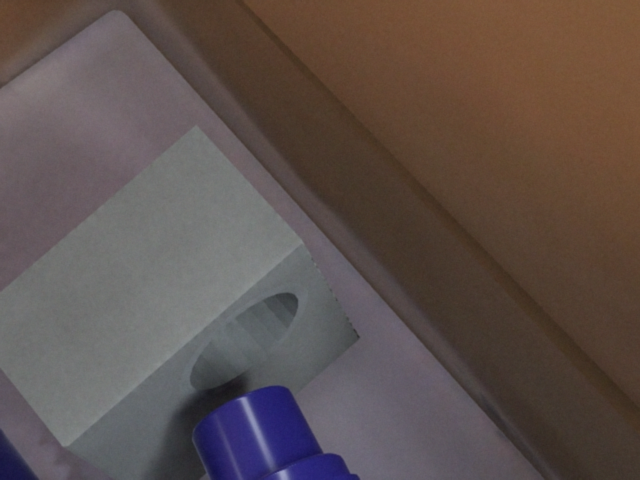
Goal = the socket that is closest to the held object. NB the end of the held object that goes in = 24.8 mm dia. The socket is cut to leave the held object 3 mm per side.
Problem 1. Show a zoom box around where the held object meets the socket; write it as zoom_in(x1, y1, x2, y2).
zoom_in(70, 200, 350, 480)
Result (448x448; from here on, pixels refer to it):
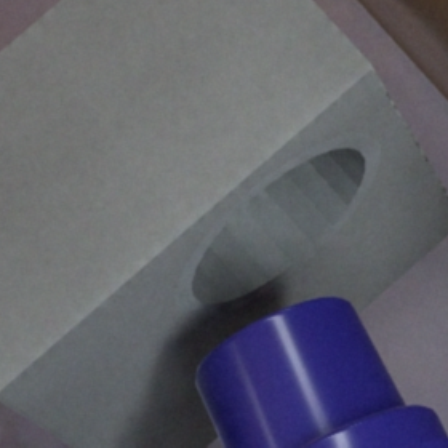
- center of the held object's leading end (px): [270, 337]
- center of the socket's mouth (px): [279, 227]
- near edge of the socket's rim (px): [255, 195]
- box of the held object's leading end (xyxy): [191, 293, 349, 381]
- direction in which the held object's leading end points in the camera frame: [-0.44, -0.84, 0.32]
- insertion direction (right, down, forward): [-0.63, -0.68, 0.36]
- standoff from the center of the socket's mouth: 10.8 mm
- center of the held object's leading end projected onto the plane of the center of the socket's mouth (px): [223, 282]
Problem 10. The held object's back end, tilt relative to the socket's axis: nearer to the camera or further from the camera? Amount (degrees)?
3° further
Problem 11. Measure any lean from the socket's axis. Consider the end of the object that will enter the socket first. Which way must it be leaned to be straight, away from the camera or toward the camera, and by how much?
Away from the camera, 3°
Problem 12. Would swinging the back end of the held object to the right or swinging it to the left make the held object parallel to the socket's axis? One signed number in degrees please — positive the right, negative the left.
14
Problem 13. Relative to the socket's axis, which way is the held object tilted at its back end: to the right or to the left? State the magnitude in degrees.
14° left
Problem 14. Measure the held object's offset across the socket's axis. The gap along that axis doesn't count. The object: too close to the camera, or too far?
Too far
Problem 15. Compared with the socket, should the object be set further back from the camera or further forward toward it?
Further forward
